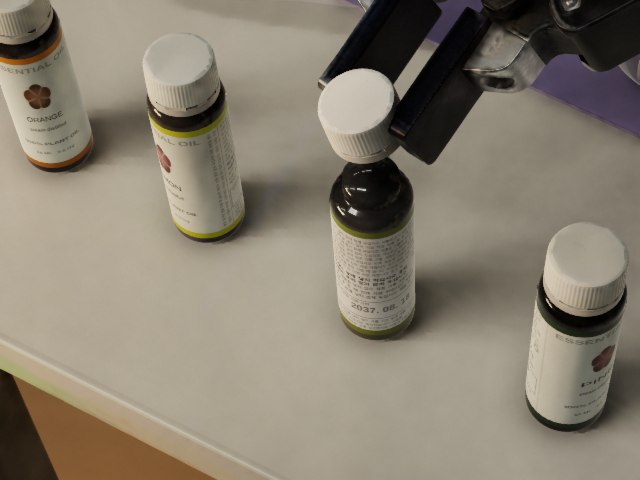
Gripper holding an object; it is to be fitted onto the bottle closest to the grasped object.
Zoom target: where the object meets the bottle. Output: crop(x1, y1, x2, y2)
crop(280, 40, 470, 230)
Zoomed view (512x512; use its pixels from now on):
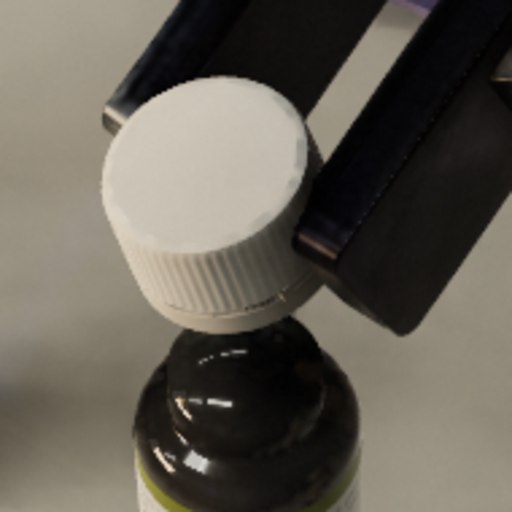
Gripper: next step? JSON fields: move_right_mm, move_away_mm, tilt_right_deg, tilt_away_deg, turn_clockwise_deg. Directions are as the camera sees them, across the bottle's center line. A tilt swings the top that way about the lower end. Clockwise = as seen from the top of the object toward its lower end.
{"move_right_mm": 0.0, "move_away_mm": 0.4, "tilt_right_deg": 13, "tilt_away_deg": 4, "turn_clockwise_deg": 0}
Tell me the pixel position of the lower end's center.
x=239, y=242
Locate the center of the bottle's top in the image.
x=244, y=366
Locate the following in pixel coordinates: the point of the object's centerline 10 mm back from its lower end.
x=213, y=185
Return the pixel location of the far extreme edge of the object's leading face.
x=233, y=154
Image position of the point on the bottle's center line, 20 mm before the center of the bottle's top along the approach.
x=239, y=244
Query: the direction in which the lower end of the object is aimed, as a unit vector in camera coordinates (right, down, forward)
[0.27, 0.49, 0.83]
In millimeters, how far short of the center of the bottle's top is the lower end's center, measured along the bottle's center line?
21 mm
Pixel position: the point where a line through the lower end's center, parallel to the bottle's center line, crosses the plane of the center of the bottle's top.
x=245, y=370
